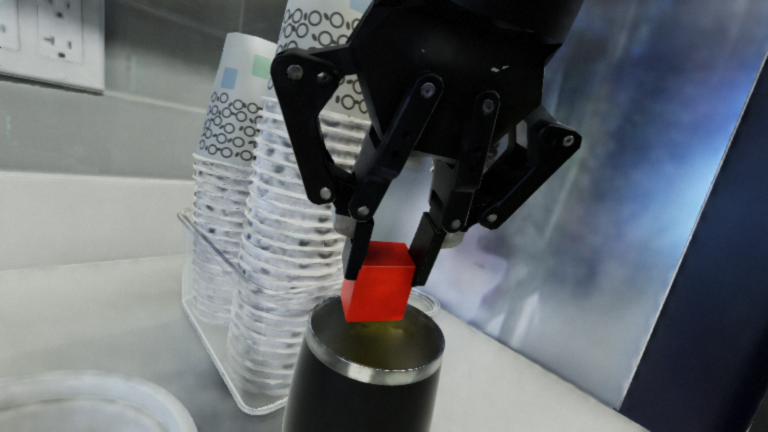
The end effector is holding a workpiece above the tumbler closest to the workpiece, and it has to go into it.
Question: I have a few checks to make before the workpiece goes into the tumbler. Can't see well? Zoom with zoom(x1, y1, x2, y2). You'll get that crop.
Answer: zoom(250, 172, 510, 432)
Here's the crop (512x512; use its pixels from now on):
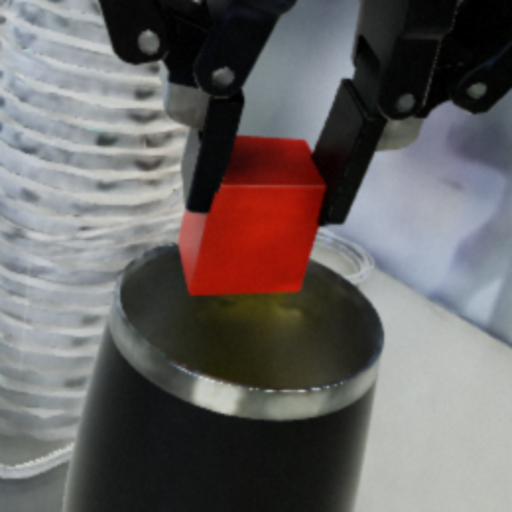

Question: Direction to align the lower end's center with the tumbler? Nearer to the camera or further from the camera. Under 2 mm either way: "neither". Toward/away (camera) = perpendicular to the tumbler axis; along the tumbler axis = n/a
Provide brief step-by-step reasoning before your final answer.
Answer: Lower end at (236, 267), tumbler at (250, 301)
Gap along the axis ≈ 4.7 mm
Pushed straight in, it lands at (233, 280)
Its miss has a component of 16.9 px further from the camera
Scale that way ≈ 1.73 px/mm
Offset = 16.9 / 1.73 = 9.8 mm
Final answer: Nearer

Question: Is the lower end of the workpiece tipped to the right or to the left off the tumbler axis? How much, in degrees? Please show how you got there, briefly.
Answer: Lower end at (236, 267)
30 mm back along its center line: (257, 178)
If it were straight, that would be at (255, 176)
The difference has a component of 2.1 px to the right
At about 3.39 px/mm, that's 2.1 / 3.39 = 0.6 mm
Its tail end leans asin(0.6 / 30) = 1° that way, so its lower end points to the left
Final answer: 1 deg left

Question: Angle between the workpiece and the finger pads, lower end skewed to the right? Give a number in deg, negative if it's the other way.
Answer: 0

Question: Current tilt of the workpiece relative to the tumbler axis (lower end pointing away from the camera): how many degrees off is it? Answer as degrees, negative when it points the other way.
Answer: +3

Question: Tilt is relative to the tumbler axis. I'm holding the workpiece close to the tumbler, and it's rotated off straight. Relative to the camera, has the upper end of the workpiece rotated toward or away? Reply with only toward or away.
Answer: toward
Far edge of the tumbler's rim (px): (261, 245)
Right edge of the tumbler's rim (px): (378, 330)
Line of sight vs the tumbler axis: 60 deg
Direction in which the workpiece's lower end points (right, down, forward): [-0.21, 0.94, 0.26]
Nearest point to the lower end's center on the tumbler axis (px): (253, 287)
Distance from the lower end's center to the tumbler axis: 11.6 mm
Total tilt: 3 deg
